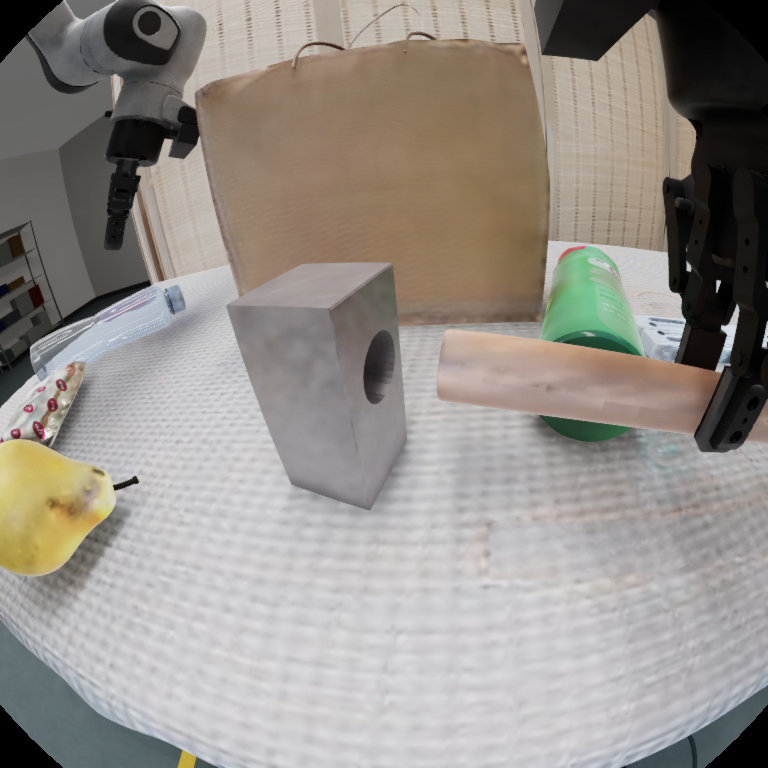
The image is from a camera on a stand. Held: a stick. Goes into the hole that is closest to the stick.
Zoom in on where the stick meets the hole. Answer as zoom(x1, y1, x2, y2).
zoom(290, 160, 720, 590)
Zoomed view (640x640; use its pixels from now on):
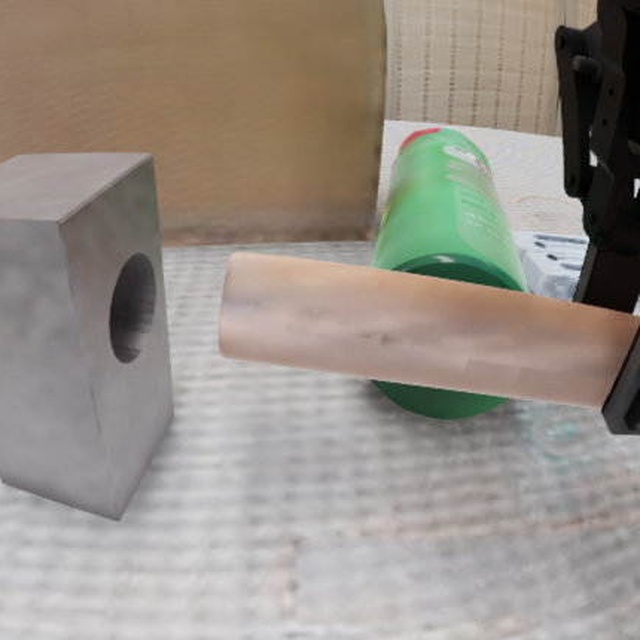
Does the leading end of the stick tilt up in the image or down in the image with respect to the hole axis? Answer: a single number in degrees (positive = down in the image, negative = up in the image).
0.8
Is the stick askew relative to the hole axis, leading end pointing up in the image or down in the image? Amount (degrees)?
Down, 0.8 degrees
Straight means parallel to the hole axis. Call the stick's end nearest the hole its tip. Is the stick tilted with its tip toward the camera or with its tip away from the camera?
It's tilted 7.0° with its tip toward the camera.
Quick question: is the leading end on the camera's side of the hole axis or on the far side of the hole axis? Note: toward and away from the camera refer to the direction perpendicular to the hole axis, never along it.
Far side
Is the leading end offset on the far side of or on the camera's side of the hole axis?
Far side
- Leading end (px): [226, 304]
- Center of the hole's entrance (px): [134, 308]
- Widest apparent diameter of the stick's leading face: 106 px
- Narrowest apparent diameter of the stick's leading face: 11 px
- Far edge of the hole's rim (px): [154, 310]
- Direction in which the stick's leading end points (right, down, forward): [-0.96, -0.13, 0.26]
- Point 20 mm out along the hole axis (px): [205, 318]
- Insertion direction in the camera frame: [-0.92, -0.15, 0.37]
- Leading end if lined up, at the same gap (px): [216, 320]
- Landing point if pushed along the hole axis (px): [147, 293]
